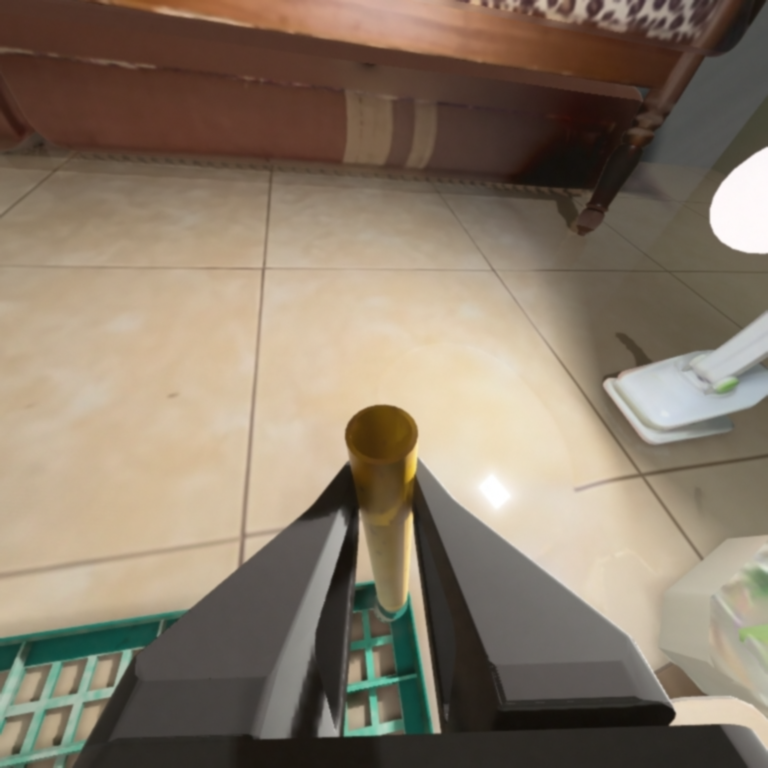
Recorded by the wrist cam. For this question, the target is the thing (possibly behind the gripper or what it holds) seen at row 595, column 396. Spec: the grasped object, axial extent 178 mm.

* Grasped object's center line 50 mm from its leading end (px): (390, 571)
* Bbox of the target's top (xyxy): [385, 582, 408, 609]
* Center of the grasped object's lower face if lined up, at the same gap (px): (399, 593)
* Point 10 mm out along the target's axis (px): (399, 593)
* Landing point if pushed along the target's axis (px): (390, 595)
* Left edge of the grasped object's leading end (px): (377, 593)
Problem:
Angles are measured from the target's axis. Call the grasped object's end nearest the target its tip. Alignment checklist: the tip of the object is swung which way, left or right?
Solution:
right
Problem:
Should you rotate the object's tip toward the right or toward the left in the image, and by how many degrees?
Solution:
Toward the left, 8.9°
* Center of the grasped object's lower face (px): (392, 593)
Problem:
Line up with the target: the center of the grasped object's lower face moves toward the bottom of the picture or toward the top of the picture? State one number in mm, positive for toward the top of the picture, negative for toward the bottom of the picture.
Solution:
0.1
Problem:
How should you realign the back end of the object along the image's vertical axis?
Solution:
Tilt it down
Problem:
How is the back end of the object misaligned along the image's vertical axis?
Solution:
Tilted up
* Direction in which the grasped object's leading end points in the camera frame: [0.03, 0.70, 0.71]
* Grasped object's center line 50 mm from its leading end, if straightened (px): (405, 579)
